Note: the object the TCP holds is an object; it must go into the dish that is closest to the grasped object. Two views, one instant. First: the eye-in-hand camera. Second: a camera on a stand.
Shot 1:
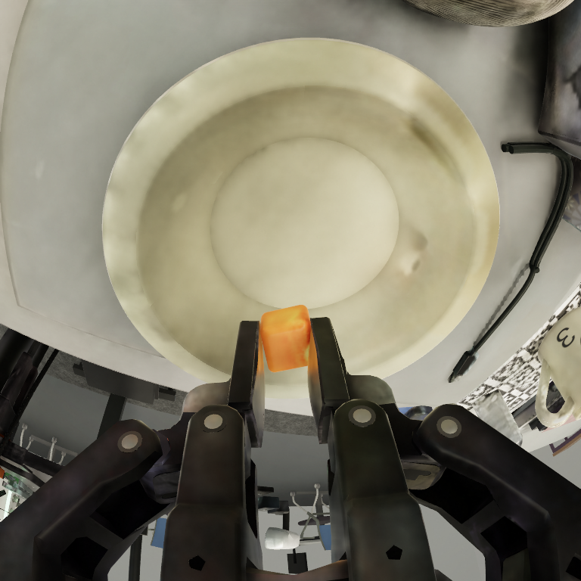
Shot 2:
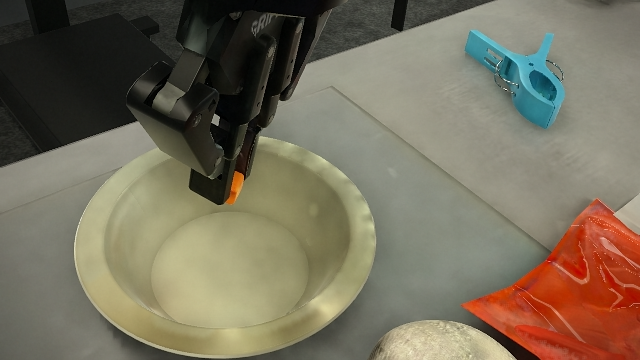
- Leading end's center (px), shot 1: [287, 328]
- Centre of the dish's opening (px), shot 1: [318, 282]
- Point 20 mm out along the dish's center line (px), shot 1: [328, 321]
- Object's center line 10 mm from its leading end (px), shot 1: [288, 347]
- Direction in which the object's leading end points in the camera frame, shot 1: [-0.05, -0.55, 0.83]
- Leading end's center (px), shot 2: [220, 191]
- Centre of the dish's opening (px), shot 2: [229, 225]
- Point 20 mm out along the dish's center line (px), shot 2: [228, 198]
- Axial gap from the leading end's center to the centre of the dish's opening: 8.9 mm
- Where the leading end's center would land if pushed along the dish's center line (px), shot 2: [221, 202]
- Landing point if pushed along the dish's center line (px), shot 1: [285, 311]
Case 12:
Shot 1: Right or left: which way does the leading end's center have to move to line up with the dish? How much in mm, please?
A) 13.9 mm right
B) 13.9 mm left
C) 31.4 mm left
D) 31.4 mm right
A
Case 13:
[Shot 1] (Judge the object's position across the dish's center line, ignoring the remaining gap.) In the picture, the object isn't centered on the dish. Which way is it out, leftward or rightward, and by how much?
Leftward, 13.9 mm
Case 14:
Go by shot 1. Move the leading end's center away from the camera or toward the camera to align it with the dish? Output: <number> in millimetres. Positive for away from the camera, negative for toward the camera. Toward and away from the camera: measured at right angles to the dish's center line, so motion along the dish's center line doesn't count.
-11.3
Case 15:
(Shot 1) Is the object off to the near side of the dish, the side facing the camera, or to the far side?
far
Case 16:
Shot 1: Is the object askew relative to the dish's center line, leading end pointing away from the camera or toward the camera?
Away
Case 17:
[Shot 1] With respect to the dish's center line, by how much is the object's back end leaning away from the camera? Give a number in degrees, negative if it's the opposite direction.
-5
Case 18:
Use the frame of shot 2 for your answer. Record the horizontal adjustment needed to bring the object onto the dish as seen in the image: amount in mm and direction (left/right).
4.0 mm right
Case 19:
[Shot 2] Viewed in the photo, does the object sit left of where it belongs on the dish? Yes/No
Yes
